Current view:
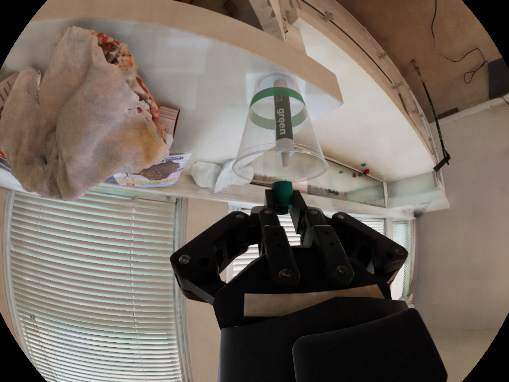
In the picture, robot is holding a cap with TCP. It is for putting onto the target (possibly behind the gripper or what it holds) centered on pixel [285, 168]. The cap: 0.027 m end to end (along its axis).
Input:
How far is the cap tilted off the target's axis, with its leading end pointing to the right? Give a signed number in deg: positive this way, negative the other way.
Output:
0
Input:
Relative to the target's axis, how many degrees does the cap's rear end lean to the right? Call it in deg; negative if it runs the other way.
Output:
0
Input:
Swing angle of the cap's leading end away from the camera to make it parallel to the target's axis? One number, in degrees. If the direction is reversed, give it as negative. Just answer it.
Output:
-1
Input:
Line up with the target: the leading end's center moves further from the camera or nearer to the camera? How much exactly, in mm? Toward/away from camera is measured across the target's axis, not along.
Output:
Unclear from this view: somewhere between 1.0 mm nearer and 11.0 mm further. A closer look or another angle would help.
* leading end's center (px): [281, 183]
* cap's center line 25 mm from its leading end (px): [282, 211]
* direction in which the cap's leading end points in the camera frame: [0.02, -0.97, 0.25]
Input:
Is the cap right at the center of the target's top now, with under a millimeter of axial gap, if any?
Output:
no
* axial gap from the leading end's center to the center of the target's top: 16.2 mm
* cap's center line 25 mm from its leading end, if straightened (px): [282, 211]
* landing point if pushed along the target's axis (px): [281, 166]
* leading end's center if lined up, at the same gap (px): [286, 185]
